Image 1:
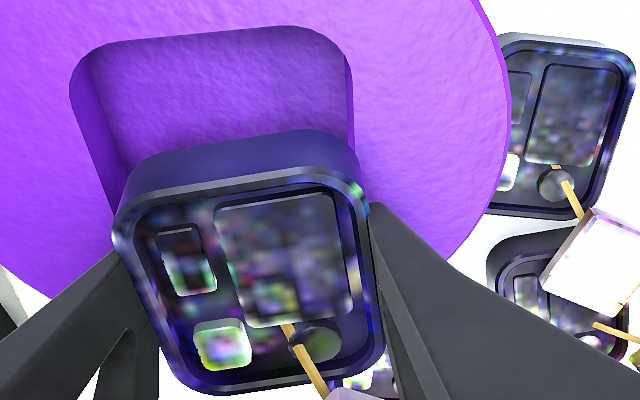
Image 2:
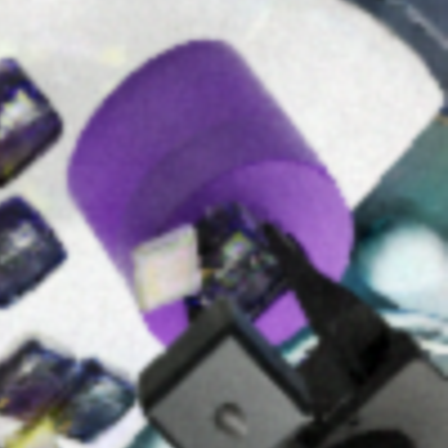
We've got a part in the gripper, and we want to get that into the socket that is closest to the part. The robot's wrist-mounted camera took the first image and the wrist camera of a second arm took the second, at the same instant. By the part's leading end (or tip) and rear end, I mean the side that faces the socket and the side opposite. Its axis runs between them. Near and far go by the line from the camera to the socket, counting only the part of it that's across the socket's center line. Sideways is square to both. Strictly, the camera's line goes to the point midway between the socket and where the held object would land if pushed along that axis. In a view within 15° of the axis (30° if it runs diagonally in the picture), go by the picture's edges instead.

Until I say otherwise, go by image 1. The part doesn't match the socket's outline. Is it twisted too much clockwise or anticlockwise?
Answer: anticlockwise
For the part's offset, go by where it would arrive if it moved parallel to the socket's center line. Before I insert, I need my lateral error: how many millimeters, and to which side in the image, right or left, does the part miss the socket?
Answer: 6 mm, right
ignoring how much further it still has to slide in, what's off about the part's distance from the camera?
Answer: it's too far
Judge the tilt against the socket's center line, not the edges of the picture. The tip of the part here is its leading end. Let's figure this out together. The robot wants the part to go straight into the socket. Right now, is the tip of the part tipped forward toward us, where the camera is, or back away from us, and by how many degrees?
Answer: Back away from us, 5 degrees.
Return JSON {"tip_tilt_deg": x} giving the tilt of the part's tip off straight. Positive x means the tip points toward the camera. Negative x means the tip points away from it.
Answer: {"tip_tilt_deg": -5}
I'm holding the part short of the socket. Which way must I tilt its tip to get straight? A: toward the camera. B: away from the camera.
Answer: A
